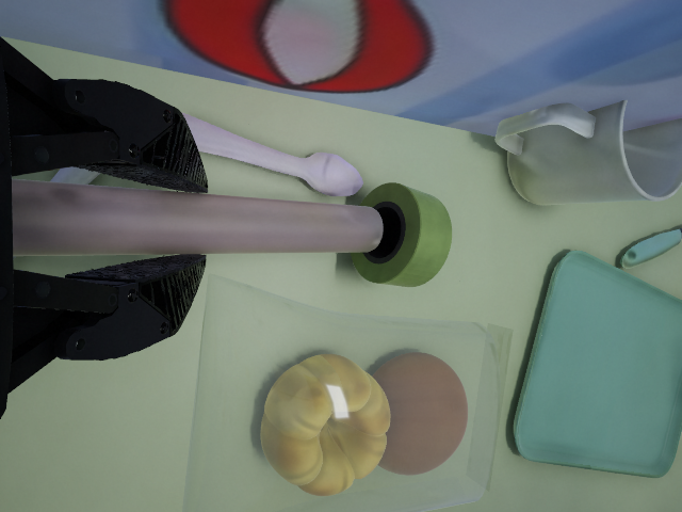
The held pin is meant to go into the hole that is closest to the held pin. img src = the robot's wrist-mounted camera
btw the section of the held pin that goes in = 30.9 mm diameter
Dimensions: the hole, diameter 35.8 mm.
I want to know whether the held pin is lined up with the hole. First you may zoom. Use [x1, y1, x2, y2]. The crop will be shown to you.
[250, 110, 470, 330]
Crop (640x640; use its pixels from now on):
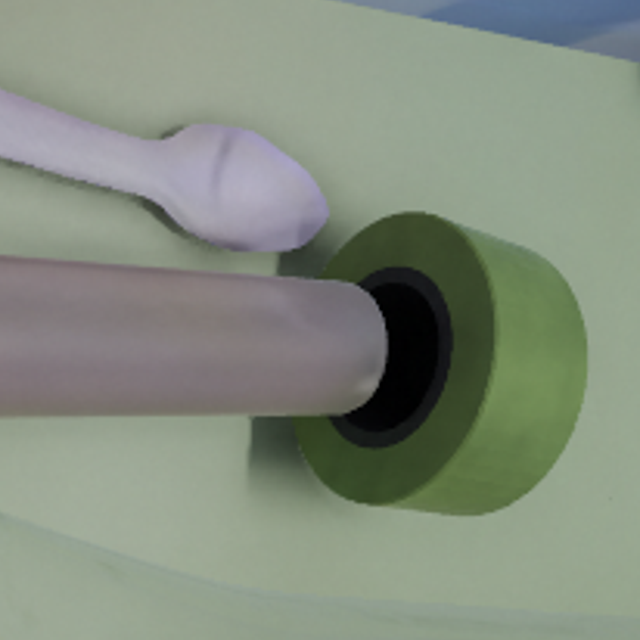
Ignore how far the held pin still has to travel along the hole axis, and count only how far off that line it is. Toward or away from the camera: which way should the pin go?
Toward the camera
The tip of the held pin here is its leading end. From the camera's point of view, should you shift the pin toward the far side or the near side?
The near side
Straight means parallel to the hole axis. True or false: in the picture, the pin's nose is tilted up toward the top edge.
True
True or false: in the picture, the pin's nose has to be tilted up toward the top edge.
False
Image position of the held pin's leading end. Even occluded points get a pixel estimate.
x=347, y=348
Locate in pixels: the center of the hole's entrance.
x=381, y=357
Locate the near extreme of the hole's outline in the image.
x=435, y=370
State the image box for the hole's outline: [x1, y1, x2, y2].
[329, 283, 438, 432]
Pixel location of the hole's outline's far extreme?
x=332, y=345
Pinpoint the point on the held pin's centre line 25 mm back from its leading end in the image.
x=257, y=345
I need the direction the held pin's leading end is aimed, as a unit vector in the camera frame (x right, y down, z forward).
[0.81, -0.01, 0.59]
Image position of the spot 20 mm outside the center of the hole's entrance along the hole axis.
x=316, y=341
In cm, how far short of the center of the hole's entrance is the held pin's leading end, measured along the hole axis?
0.8 cm
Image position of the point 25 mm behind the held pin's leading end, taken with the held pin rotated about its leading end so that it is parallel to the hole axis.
x=261, y=328
